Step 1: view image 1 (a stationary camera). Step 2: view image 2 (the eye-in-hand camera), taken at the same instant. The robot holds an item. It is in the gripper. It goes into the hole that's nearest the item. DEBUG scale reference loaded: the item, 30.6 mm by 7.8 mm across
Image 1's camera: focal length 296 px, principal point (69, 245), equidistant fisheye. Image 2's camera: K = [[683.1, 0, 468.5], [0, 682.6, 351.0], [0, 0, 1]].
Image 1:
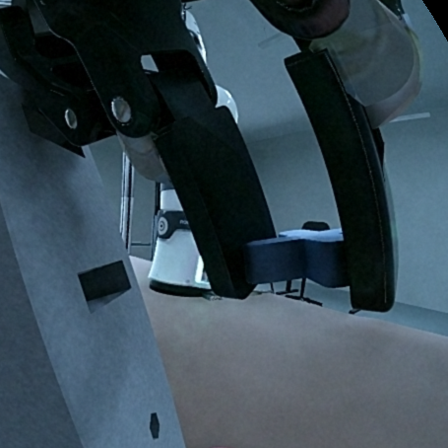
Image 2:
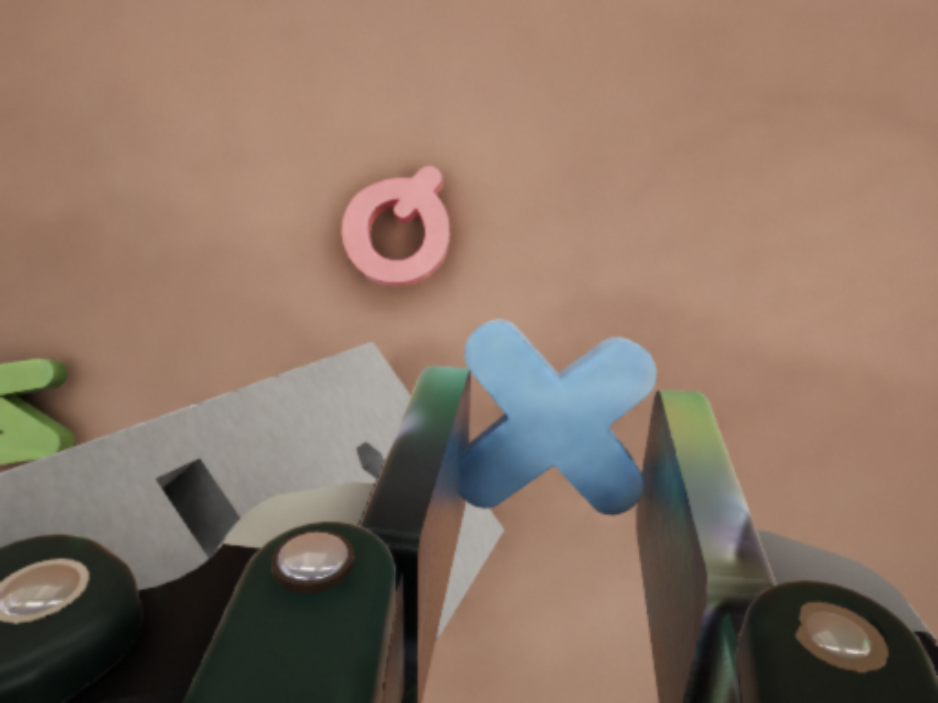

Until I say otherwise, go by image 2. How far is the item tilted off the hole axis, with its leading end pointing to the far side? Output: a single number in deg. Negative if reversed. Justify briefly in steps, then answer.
If it were straight, the item would be seen about 63° from end-on
It's seen about 75° from end-on
Its tail end leans 75 - 63 = 12° to the far side, so its leading end points to the near side
Answer: -12
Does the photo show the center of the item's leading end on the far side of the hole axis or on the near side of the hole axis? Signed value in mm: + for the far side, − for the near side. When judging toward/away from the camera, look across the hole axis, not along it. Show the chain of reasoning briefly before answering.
Image 2: leading end at (464, 489), hole at (239, 557)
Image 1: leading end at (244, 263), hole at (109, 282)
Let g be the gap along the axis, d the offset away from image 2's camera, and s the offset downward in image 2
s ≈ 9.5 mm
In image 2 it looks 28.2 mm out along the axis: 0.72 g + 0.69 d - 0.04 s = 28.2
In image 1 it looks 5.5 mm across the axis (down is positive): 1.0 d - 0.03 s = 5.5
Solving: g = 34.2 mm, d = 5.8 mm
Answer: 5.8
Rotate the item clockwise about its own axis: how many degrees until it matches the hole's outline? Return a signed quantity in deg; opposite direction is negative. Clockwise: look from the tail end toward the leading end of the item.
4
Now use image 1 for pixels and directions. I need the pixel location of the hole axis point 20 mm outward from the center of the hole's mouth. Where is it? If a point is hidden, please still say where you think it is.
(180, 258)
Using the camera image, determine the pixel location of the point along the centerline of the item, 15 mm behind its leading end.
(308, 253)
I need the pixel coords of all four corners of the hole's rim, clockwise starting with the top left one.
(76, 273), (122, 259), (131, 288), (90, 314)
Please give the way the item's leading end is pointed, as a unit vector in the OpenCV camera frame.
[-0.92, 0.13, 0.37]
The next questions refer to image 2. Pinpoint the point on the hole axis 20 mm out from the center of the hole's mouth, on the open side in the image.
(333, 492)
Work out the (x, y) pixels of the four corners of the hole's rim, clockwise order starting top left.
(154, 478), (199, 457), (317, 631), (283, 668)
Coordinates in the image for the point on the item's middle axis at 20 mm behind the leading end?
(575, 394)
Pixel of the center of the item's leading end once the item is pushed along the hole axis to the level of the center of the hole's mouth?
(295, 596)
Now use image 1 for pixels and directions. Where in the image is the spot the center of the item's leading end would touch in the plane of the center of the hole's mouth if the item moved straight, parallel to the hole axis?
(101, 309)
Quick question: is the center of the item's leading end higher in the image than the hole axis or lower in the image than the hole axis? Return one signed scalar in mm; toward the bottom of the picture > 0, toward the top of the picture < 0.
5.9
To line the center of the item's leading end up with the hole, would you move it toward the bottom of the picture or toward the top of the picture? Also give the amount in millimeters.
5.9 mm up
